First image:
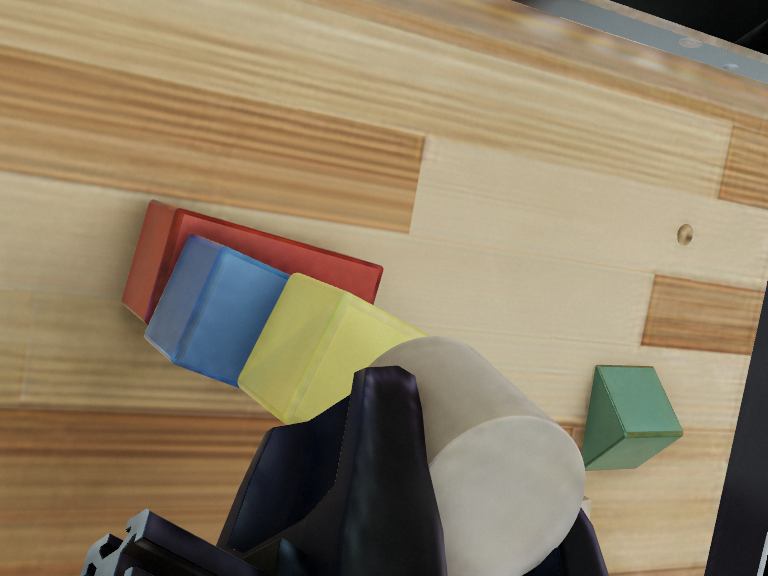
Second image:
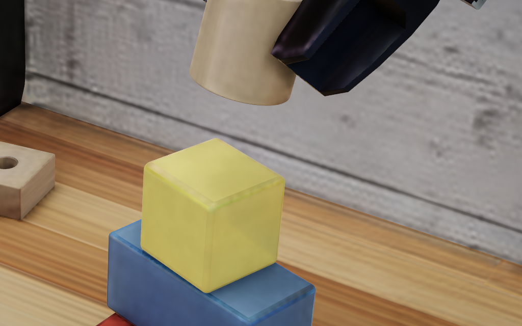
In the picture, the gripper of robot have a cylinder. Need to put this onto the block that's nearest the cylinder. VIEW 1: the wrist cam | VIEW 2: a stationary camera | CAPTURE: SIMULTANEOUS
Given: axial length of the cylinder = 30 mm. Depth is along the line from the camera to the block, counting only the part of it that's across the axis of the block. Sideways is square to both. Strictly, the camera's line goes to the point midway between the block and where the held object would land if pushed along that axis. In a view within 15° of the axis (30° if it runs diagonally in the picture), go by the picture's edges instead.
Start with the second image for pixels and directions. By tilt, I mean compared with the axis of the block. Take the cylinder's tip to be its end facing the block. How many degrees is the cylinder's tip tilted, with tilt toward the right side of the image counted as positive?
-10°

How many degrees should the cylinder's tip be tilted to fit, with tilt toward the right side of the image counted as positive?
10°

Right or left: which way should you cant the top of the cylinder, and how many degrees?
Left, 10 degrees

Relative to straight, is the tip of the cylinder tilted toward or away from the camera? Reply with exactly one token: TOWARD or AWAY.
TOWARD

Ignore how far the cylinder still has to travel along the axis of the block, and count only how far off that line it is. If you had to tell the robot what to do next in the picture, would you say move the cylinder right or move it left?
I'd say move it left.

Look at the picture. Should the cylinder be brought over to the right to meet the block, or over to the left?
left

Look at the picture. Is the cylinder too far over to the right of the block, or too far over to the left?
right

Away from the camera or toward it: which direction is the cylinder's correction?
Away from the camera.

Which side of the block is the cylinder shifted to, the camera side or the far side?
The camera side, 6.0 mm.
